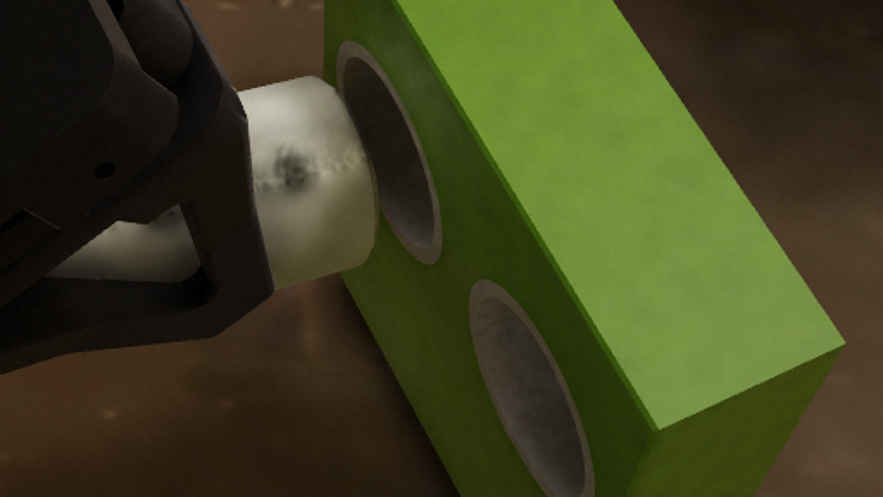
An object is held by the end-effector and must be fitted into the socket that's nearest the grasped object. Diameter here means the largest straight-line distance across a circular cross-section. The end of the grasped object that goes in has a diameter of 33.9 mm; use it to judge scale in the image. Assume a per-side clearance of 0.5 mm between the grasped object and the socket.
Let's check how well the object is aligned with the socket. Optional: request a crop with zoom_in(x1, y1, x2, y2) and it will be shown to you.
zoom_in(10, 0, 480, 470)
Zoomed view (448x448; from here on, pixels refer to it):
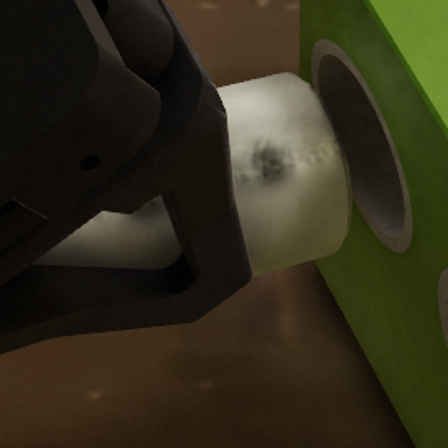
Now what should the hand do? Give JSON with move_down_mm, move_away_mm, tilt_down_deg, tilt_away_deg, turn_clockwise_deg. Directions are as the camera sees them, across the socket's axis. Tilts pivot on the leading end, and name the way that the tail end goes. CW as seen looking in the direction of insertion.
{"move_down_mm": 0.5, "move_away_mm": -7.2, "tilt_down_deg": 6, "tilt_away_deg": 8, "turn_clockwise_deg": 0}
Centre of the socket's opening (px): [360, 146]
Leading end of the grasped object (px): [313, 162]
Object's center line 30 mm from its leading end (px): [158, 202]
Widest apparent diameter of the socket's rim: 195 px
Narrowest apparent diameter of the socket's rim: 53 px
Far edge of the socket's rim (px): [336, 155]
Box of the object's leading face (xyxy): [273, 70, 356, 252]
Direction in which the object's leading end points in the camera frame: [0.87, -0.25, 0.42]
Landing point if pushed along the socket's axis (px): [349, 148]
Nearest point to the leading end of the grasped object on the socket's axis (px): [323, 161]
